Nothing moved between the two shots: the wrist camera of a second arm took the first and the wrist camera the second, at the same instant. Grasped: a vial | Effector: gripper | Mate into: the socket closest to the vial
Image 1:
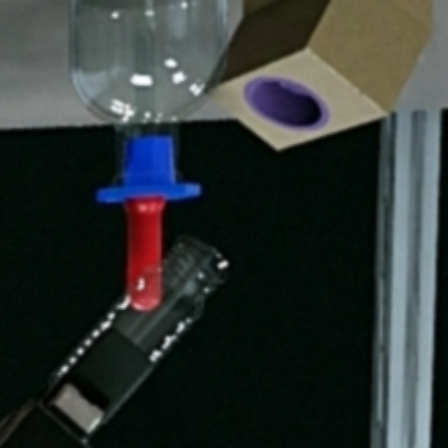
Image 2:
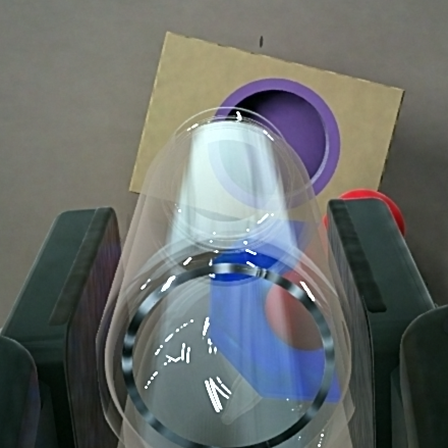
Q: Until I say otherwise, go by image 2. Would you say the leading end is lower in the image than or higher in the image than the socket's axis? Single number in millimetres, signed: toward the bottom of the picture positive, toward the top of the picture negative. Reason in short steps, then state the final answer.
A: Leading end at (226, 170), socket at (273, 144)
Gap along the axis ≈ 72.6 mm
Pushed straight in, it lands at (243, 152)
Its miss has a component of 7.7 px toward the bottom of the picture
Scale that way ≈ 3.92 px/mm
Offset = 7.7 / 3.92 = 2.0 mm
=> 2.0
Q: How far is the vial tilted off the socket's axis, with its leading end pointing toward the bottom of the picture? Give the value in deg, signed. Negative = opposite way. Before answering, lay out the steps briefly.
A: Leading end at (226, 170)
50 mm back along its center line: (227, 282)
If it were straight, that would be at (203, 197)
The difference has a component of 86.4 px toward the bottom of the picture
At about 8.23 px/mm, that's 86.4 / 8.23 = 10.5 mm
Its back end leans asin(10.5 / 50) = 12° that way, so its leading end points toward the top of the picture
=> -12
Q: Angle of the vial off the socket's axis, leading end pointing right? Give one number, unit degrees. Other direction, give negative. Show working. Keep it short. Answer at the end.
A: Leading end at (226, 170)
50 mm back along its center line: (227, 282)
If it were straight, that would be at (203, 197)
The difference has a component of 23.6 px right
At about 8.26 px/mm, that's 23.6 / 8.26 = 2.9 mm
Its back end leans asin(2.9 / 50) = 3° that way, so its leading end points left
=> -3
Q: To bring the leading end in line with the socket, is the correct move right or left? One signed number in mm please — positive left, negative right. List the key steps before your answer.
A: Leading end at (226, 170), socket at (273, 144)
Gap along the axis ≈ 72.6 mm
Pushed straight in, it lands at (243, 152)
Its miss has a component of 30.8 px left
Scale that way ≈ 3.92 px/mm
Offset = 30.8 / 3.92 = 7.9 mm
=> -7.9
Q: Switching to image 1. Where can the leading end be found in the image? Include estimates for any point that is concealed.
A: (203, 255)
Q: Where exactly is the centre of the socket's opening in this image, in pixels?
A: (285, 104)
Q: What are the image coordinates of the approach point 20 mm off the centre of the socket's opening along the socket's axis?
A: (262, 147)
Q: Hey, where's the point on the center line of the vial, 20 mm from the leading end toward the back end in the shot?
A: (169, 295)
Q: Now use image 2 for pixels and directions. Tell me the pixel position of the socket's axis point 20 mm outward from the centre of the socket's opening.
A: (273, 148)
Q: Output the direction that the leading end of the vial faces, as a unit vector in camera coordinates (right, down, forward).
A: [-0.01, -0.27, 0.96]
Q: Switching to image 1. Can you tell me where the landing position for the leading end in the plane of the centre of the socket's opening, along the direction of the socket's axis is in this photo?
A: (290, 94)
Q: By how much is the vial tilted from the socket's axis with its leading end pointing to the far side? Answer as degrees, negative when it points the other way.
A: 0
